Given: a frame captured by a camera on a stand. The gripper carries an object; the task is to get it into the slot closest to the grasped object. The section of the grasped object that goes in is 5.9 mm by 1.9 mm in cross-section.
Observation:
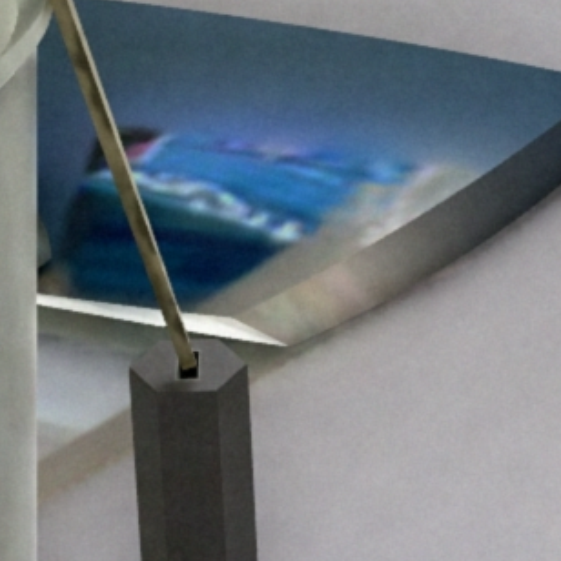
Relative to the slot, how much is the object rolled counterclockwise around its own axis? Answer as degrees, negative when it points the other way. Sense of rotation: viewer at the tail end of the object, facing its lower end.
9
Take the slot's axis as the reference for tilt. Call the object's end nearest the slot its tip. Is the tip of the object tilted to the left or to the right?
The tip is tilted to the right.
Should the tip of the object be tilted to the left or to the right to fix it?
The tip should be tilted to the left.
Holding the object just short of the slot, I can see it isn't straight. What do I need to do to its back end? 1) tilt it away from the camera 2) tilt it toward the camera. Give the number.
1
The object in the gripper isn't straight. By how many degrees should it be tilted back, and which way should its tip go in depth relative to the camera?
7°, tip toward the camera
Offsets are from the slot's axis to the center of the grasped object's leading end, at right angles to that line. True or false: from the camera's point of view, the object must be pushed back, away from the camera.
True
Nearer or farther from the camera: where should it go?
farther
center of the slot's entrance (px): (188, 365)
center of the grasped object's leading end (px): (189, 365)
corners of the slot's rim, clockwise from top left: (178, 352), (198, 351), (197, 378), (177, 378)
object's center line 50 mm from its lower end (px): (79, 50)
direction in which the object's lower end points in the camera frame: [0.28, 0.77, 0.57]
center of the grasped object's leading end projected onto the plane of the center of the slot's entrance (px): (189, 377)
